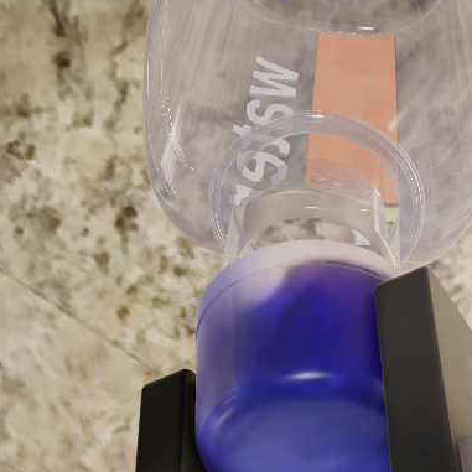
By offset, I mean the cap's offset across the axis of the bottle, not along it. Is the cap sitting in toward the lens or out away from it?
out

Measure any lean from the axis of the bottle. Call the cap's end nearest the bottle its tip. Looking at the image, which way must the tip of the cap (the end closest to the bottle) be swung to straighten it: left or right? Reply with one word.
right

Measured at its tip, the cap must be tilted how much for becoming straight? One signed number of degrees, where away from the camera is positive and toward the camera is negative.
+9°

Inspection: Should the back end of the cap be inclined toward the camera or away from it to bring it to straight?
The back end should be inclined 9° toward the camera.

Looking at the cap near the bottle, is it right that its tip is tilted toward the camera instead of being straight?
Yes
